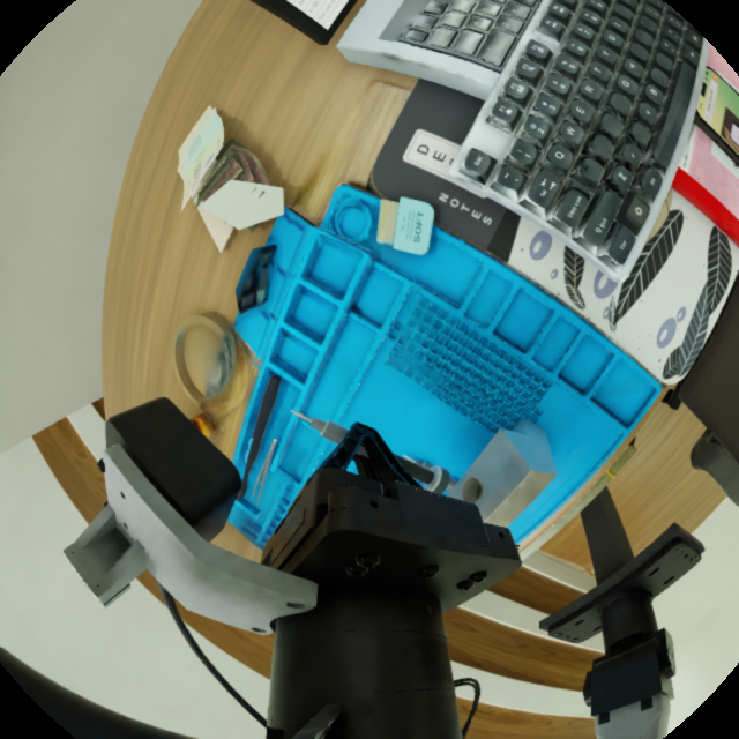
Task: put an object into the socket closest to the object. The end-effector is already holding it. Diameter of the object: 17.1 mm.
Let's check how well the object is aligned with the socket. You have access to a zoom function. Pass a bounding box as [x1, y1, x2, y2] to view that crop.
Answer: [380, 420, 530, 570]
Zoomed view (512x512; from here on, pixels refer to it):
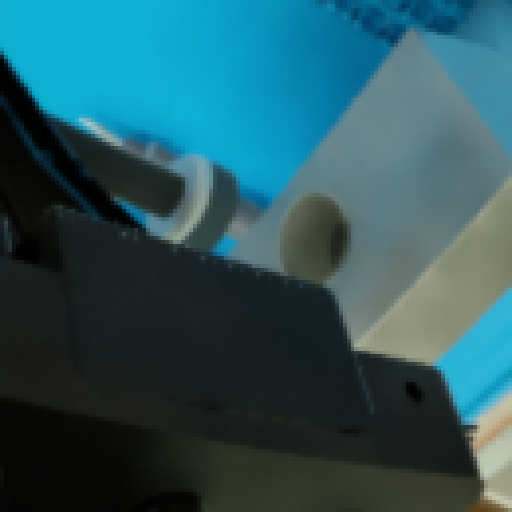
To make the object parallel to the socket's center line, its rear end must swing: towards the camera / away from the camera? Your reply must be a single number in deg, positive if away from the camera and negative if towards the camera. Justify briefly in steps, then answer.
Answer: If it were straight, the object would be seen about 51° from end-on
It's seen about 62° from end-on
Its rear end leans 62 - 51 = 11° away from the camera, so its leading end points towards the camera
=> -11
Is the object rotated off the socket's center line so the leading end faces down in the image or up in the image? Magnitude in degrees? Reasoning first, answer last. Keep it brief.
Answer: Leading end at [212, 215]
20 mm back along its center line: [118, 173]
If it were straight, that would be at [120, 202]
The difference has a component of 28.7 px up in the image
At about 5.89 px/mm, that's 28.7 / 5.89 = 4.9 mm
Its rear end leans asin(4.9 / 20) = 14° that way, so its leading end points down in the image
=> Down, 14 degrees
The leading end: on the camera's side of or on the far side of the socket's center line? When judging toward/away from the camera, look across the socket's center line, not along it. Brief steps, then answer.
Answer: Leading end at [212, 215], socket at [311, 241]
Gap along the axis ≈ 29.3 mm
Pushed straight in, it lands at [328, 229]
Its miss has a component of 14.8 px towards the camera
Scale that way ≈ 3.61 px/mm
Offset = 14.8 / 3.61 = 4.1 mm
=> Camera's side
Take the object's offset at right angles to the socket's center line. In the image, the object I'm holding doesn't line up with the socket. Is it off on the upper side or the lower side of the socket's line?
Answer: upper
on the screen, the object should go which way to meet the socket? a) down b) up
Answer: a
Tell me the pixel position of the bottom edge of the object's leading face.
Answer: [194, 260]
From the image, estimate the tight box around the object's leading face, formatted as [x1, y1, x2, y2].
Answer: [184, 170, 242, 259]
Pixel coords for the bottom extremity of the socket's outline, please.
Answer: [304, 287]
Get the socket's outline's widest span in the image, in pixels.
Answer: 94 px
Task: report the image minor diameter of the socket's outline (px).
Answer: 65 px
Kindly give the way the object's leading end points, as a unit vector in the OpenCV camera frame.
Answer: [0.87, 0.47, 0.14]
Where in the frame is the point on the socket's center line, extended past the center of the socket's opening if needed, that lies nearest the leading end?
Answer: [196, 227]
